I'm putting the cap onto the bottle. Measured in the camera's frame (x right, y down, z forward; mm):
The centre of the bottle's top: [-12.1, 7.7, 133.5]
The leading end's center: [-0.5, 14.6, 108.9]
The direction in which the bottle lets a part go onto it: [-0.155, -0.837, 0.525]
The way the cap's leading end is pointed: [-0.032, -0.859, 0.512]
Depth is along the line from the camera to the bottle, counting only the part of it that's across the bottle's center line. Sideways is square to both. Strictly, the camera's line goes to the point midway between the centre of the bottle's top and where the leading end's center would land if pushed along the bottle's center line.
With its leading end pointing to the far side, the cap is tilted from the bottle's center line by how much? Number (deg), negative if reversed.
-1
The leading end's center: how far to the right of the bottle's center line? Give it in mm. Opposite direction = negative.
8.9
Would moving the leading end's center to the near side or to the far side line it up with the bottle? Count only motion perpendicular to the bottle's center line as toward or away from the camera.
far side
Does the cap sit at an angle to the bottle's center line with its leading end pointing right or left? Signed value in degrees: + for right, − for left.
7
